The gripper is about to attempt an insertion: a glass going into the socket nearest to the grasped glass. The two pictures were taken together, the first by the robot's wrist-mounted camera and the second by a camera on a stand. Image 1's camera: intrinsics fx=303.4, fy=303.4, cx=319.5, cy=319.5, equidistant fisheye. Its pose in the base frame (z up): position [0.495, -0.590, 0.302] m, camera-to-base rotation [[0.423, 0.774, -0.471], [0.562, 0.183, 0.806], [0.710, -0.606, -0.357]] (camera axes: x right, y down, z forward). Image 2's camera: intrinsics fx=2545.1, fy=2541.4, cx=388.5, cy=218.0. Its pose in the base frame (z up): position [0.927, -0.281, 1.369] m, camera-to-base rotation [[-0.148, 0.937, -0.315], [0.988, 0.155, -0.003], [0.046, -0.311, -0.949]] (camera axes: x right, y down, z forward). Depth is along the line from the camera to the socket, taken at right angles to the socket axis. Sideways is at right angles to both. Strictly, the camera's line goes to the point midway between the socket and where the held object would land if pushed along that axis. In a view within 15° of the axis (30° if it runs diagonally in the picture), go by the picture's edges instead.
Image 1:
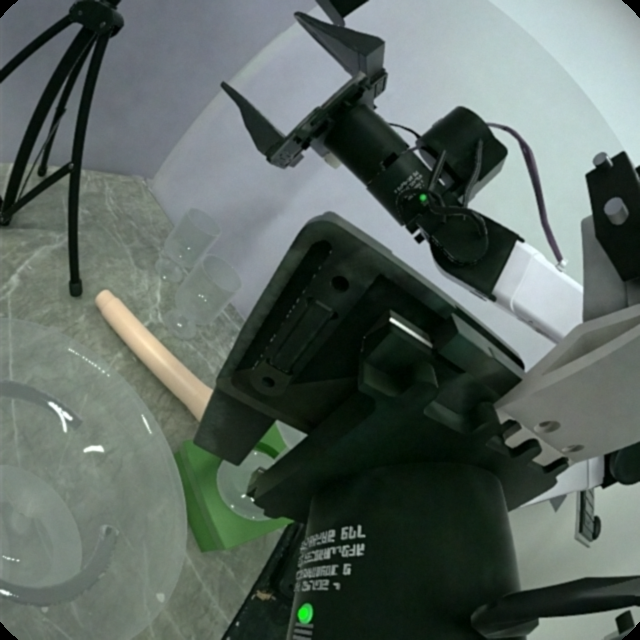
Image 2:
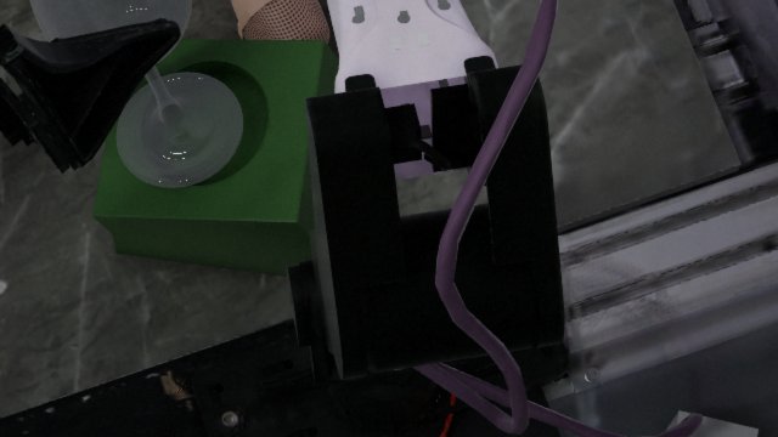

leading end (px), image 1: (253, 485)
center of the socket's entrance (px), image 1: (255, 475)
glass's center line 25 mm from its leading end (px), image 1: (264, 475)
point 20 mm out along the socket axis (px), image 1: (263, 470)
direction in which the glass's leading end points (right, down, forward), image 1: [-0.51, 0.72, 0.48]
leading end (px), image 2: (180, 131)
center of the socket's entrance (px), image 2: (204, 122)
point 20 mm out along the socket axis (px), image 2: (191, 108)
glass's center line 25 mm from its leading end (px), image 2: (169, 109)
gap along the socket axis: 8.2 mm
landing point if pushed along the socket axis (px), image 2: (185, 137)
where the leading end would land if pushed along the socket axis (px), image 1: (250, 486)
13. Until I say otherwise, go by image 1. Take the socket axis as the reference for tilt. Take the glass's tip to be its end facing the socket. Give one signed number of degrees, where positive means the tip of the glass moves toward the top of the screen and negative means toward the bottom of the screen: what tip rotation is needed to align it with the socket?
8
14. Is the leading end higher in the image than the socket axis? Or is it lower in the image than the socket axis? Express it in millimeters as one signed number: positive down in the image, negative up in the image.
+12.1
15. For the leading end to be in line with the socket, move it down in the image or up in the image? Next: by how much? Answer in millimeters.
12.1 mm up
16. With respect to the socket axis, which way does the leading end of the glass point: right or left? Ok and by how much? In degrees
1 degree left
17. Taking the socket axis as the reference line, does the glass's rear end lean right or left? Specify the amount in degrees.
1 degree right
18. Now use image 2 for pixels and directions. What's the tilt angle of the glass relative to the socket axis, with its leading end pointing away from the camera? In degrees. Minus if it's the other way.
-1
